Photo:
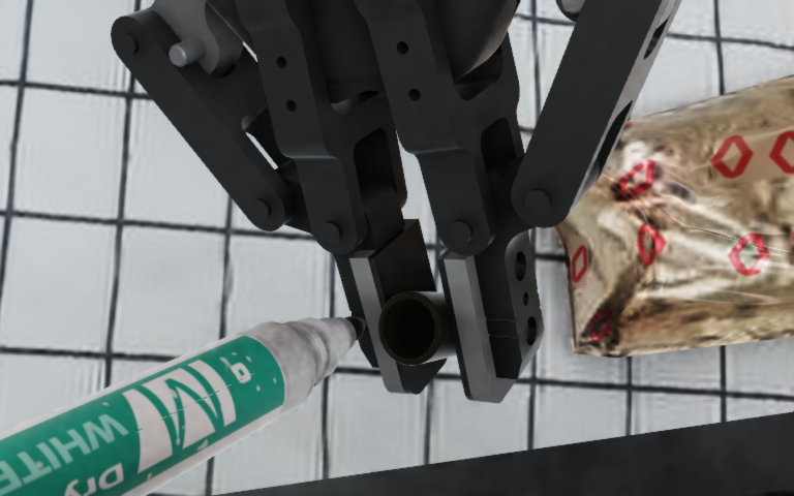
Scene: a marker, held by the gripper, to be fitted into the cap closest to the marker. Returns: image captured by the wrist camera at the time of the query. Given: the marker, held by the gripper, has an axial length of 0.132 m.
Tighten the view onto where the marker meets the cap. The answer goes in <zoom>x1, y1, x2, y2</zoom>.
<zoom>220, 170, 490, 440</zoom>
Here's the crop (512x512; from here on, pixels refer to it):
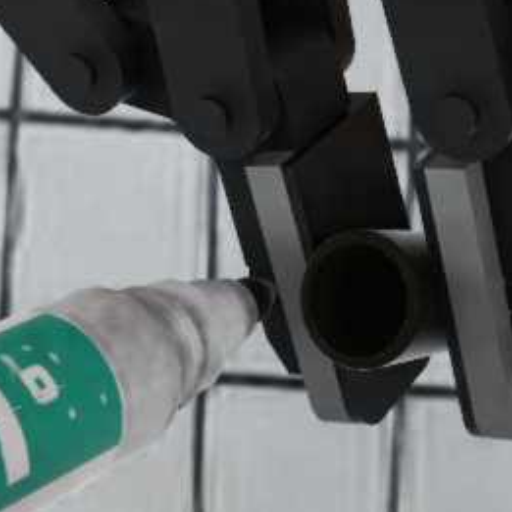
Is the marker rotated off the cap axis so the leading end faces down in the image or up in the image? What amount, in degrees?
Up, 12°
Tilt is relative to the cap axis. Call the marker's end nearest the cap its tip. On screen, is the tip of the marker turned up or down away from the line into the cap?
up
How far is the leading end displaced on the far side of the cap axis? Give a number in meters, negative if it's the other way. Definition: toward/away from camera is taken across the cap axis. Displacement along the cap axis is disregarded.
-0.0013
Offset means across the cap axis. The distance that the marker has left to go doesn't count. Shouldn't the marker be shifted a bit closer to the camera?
No
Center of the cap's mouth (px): (357, 300)
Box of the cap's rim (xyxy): [308, 242, 407, 357]
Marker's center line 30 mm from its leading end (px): (97, 376)
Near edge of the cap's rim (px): (407, 295)
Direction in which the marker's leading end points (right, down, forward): [0.49, -0.19, 0.85]
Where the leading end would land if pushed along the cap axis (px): (364, 280)
